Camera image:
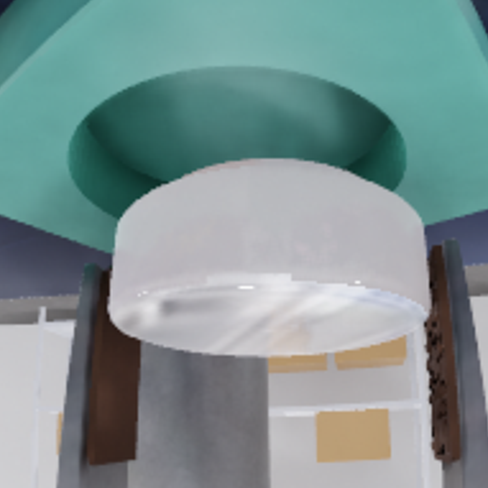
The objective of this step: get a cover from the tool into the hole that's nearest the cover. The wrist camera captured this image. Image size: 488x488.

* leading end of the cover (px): [270, 220]
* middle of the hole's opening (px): [236, 179]
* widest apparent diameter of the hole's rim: 339 px
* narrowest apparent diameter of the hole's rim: 177 px
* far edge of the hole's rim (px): [241, 243]
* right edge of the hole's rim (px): [401, 179]
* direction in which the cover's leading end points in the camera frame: [0.00, -0.94, 0.34]
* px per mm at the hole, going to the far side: 2.1
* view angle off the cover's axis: 65°
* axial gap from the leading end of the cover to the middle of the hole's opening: 3 mm
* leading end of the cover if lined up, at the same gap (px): [236, 190]
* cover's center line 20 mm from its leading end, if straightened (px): [272, 292]
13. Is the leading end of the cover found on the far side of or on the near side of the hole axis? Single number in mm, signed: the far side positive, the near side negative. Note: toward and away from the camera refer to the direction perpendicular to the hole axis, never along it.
17
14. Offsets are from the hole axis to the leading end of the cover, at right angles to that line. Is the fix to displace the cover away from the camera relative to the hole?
No
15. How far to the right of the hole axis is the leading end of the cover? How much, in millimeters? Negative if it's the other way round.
8
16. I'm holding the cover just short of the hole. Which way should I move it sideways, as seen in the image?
Left.
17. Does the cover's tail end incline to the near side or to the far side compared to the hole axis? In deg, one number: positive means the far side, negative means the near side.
-1
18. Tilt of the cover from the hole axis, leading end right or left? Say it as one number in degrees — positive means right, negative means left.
1
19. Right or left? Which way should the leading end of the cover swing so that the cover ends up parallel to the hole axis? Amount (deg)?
left, 1°
